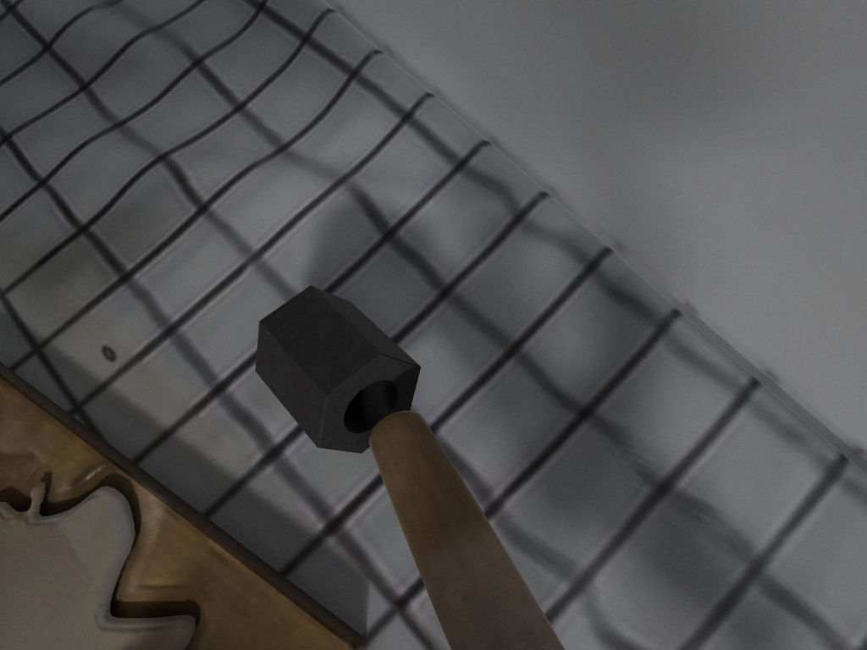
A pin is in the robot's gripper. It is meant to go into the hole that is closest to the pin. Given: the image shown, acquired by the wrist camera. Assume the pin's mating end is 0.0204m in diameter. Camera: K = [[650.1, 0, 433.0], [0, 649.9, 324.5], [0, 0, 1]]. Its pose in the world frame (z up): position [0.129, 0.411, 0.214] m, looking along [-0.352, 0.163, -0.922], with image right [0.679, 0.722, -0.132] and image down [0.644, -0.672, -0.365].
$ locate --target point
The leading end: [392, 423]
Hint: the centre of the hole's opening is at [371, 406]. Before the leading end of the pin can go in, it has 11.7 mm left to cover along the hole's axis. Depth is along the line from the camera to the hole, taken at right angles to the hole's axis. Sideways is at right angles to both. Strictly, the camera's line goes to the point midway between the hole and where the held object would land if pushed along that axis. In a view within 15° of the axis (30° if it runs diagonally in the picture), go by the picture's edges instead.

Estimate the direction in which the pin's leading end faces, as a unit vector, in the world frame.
[-0.94, 0.25, -0.21]
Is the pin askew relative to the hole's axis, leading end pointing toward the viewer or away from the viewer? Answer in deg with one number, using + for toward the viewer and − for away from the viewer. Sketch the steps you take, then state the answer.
If it were straight, the pin would be seen about 58° from end-on
It's seen about 61° from end-on
Its back end leans 61 - 58 = 3° away from the viewer, so its leading end points toward the viewer
Answer: 3
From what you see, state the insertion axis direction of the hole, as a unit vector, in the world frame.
[-0.96, 0.00, -0.27]
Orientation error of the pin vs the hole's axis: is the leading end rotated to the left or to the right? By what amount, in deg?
15 degrees right
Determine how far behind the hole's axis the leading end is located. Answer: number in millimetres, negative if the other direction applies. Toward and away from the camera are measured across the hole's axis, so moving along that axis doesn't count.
-2.3
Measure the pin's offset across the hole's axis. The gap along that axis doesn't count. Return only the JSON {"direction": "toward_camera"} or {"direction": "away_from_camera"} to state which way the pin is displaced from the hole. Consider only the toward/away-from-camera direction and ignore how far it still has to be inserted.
{"direction": "toward_camera"}
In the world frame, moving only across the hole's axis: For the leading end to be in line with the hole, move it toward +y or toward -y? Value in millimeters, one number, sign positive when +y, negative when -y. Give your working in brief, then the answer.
Move to the right ≈ -1.2 mm, along [0.00, 1.00, 0.01]
Move away from the viewer ≈ 2.3 mm, along [0.27, 0.01, -0.96]
y: -1.2 × 1.0 + 2.3 × 0.01 = -1.2 mm
Answer: -1.2
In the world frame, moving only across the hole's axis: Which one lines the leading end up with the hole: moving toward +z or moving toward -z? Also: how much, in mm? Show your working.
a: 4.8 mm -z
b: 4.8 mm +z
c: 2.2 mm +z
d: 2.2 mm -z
Move to the right ≈ -1.2 mm, along [0.00, 1.00, 0.01]
Move away from the viewer ≈ 2.3 mm, along [0.27, 0.01, -0.96]
z: -1.2 × 0.01 + 2.3 × -0.96 = -2.2 mm
Answer: d
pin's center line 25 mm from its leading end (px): [427, 492]
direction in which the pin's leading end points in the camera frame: [-0.43, -0.70, 0.57]
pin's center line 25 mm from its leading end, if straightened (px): [443, 477]
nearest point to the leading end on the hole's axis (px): [392, 429]
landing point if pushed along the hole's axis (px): [371, 401]
